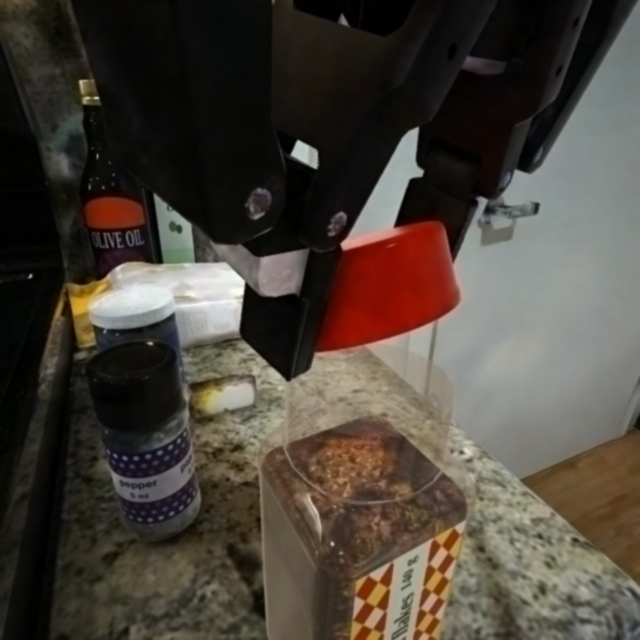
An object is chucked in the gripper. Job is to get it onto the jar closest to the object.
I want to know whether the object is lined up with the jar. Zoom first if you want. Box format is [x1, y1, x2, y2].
[230, 180, 530, 480]
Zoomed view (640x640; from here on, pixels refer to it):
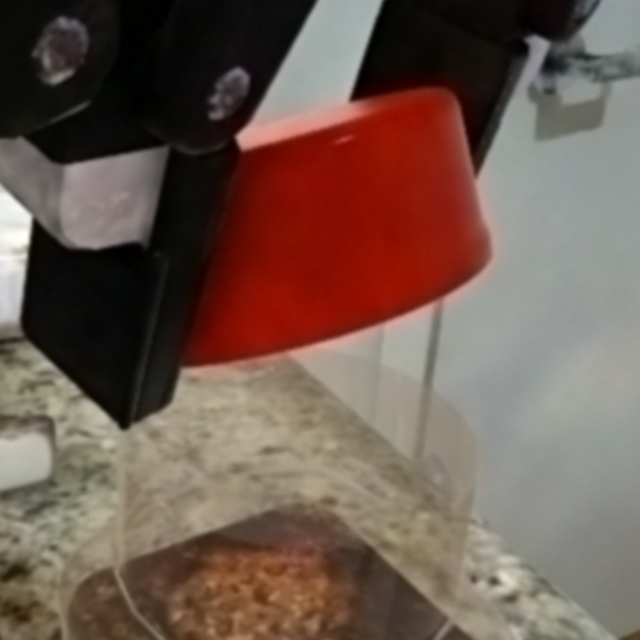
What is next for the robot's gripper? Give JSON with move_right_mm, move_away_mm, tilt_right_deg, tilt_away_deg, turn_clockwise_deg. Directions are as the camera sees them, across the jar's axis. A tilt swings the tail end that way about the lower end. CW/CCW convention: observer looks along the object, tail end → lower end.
{"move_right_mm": 3.1, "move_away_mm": -5.1, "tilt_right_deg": 17, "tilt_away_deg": -11, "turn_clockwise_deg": 0}
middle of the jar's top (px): [294, 428]
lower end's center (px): [280, 293]
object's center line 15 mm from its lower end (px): [254, 188]
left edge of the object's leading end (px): [87, 337]
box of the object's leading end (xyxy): [83, 233, 493, 372]
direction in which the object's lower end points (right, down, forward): [0.26, 0.94, 0.21]
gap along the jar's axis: 18.6 mm
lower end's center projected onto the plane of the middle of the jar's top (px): [274, 407]
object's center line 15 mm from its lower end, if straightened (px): [286, 189]
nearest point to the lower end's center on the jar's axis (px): [302, 310]
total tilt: 20°
